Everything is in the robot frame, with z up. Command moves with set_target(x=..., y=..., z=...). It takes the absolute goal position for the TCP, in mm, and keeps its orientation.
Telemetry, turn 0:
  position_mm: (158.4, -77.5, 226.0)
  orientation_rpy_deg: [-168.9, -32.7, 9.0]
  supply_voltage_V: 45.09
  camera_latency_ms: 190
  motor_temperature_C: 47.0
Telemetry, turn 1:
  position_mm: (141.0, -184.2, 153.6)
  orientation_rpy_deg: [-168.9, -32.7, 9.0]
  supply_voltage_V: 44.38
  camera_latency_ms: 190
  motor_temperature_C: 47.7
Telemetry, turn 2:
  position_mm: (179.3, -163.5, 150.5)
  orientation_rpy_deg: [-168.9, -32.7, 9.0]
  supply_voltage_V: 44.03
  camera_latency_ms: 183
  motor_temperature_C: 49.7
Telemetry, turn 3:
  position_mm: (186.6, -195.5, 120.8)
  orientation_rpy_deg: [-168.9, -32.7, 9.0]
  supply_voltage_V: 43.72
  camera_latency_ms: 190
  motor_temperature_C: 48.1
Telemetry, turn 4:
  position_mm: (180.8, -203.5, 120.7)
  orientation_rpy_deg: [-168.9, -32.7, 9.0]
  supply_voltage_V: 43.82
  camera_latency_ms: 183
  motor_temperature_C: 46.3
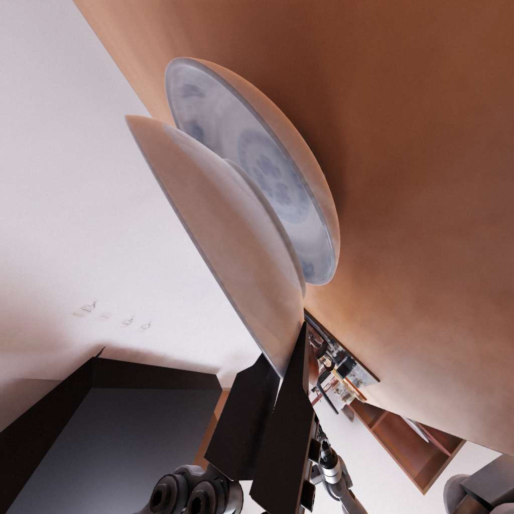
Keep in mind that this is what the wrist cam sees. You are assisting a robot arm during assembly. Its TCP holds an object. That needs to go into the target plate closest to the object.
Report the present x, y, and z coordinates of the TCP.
(180.8, -203.5, 120.7)
